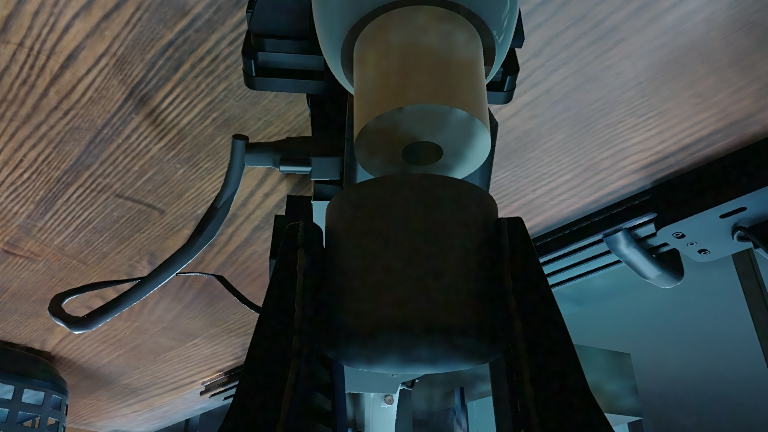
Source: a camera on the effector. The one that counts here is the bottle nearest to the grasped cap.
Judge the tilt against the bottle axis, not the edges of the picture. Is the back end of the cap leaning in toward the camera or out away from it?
away

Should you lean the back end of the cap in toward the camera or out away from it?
toward

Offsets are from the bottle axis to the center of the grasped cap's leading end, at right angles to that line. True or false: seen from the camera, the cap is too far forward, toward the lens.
False

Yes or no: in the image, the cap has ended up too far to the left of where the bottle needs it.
Yes

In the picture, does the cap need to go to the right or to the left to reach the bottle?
It needs to go to the right.
